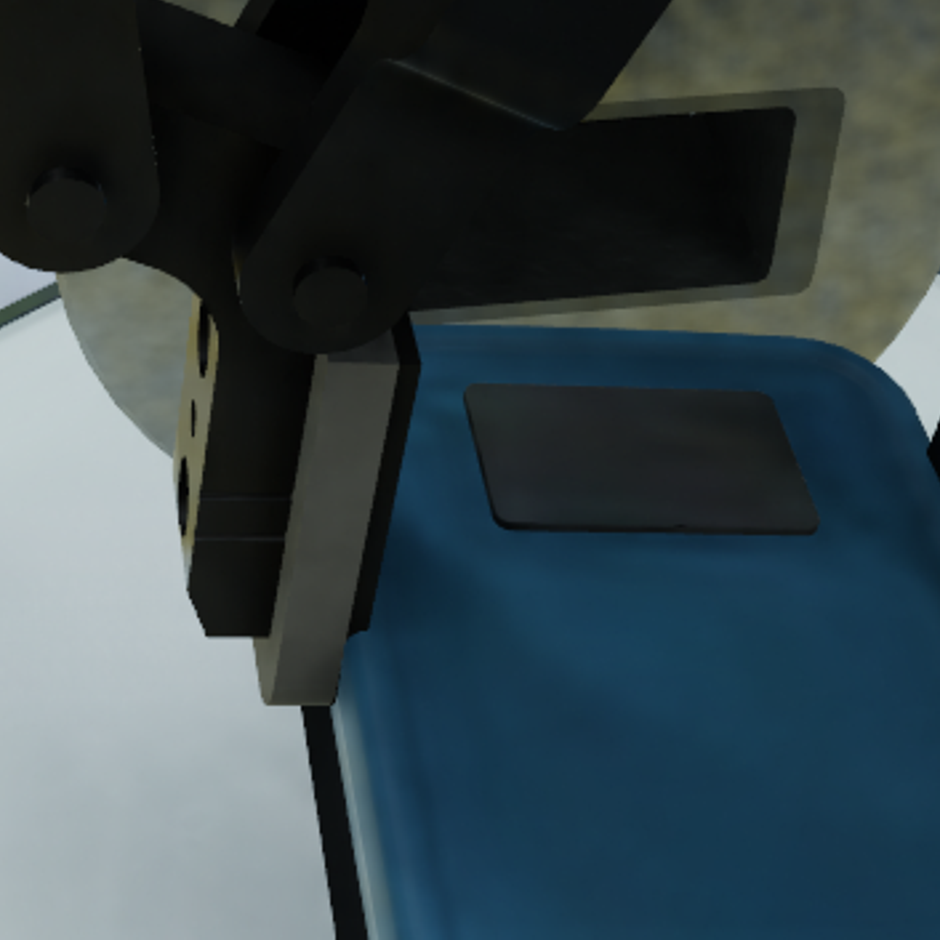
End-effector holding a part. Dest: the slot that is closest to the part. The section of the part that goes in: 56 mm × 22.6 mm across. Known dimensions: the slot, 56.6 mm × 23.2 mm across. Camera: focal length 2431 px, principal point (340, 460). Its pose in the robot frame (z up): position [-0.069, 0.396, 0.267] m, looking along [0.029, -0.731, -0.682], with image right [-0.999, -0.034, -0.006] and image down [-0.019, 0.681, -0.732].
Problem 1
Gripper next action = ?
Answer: Turn the part 8.4° counterclockwise, as seen from its rear end. Shift the part 0.6 mm right and 3.5 mm away from the camera. Then push it straight in.
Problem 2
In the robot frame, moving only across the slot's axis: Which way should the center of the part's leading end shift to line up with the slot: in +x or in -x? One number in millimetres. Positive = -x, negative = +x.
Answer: 1.5
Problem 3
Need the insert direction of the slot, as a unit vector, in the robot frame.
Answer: [0.16, -0.99, 0.00]
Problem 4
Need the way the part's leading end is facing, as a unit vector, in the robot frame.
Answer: [0.16, -0.99, -0.02]
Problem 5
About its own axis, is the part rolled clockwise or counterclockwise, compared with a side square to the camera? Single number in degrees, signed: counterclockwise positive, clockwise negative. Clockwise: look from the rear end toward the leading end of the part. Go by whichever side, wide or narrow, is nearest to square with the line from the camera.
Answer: -23.9
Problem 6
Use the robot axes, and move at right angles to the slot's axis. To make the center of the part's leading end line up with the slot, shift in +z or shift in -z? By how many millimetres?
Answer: -z, 3.2 mm
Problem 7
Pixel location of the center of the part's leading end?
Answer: (572, 414)
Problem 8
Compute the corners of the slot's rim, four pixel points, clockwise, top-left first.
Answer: (248, 146), (797, 104), (771, 282), (255, 324)
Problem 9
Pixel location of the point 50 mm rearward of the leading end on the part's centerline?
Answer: (694, 827)
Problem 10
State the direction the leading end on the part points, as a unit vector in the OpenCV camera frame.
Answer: [-0.12, -0.66, 0.74]
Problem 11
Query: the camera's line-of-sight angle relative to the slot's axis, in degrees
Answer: 38.8°
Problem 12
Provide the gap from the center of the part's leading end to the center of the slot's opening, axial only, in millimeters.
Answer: 34.8 mm
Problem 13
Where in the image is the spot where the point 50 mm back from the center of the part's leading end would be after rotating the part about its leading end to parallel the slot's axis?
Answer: (693, 836)
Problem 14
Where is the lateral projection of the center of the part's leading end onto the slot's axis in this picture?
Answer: (585, 439)
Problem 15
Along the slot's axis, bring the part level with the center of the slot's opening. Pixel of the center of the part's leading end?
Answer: (508, 193)
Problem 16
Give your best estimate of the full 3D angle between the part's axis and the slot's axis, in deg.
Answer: 1.3°
